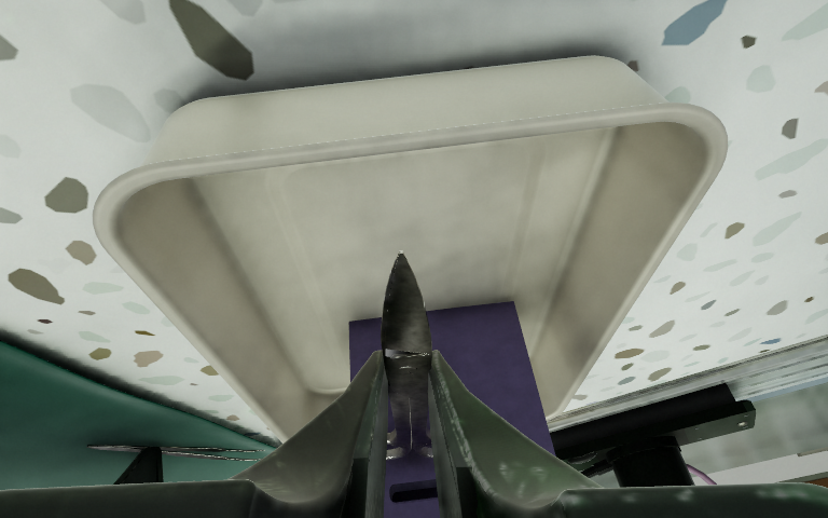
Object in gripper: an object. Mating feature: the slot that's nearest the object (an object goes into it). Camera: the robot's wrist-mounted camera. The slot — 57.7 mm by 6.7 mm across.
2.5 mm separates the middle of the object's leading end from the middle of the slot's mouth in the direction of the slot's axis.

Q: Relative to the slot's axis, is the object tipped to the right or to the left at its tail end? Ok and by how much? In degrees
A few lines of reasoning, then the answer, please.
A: Leading end at (412, 456)
50 mm back along its center line: (410, 416)
If it were straight, that would be at (406, 417)
The difference has a component of 3.8 px to the right
At about 3.01 px/mm, that's 3.8 / 3.01 = 1.3 mm
Its tail end leans asin(1.3 / 50) = 1° that way, so its leading end points to the left
Answer: 1° right
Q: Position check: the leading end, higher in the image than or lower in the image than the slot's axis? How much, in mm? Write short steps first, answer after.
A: Leading end at (412, 456), slot at (460, 485)
Gap along the axis ≈ 2.5 mm
Pushed straight in, it lands at (412, 457)
Its miss has a component of 27.9 px toward the top of the picture
Scale that way ≈ 2.59 px/mm
Offset = 27.9 / 2.59 = 10.8 mm
Answer: 10.8 mm higher
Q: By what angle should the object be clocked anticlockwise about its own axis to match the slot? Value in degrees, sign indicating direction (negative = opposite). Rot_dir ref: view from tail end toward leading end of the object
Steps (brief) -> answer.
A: Across its leading end, its midline runs from (365, 457) to (460, 455)
Matched to the slot, that would run from (365, 461) to (459, 450)
So it's rolled about 5° clockwise
Answer: 5
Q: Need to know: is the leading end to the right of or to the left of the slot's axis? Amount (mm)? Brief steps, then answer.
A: Leading end at (412, 456), slot at (460, 485)
Gap along the axis ≈ 2.5 mm
Pushed straight in, it lands at (412, 457)
Its miss has a component of 46.7 px to the left
Scale that way ≈ 2.42 px/mm
Offset = 46.7 / 2.42 = 19.3 mm
Answer: 19.3 mm left
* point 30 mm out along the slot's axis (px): (463, 467)
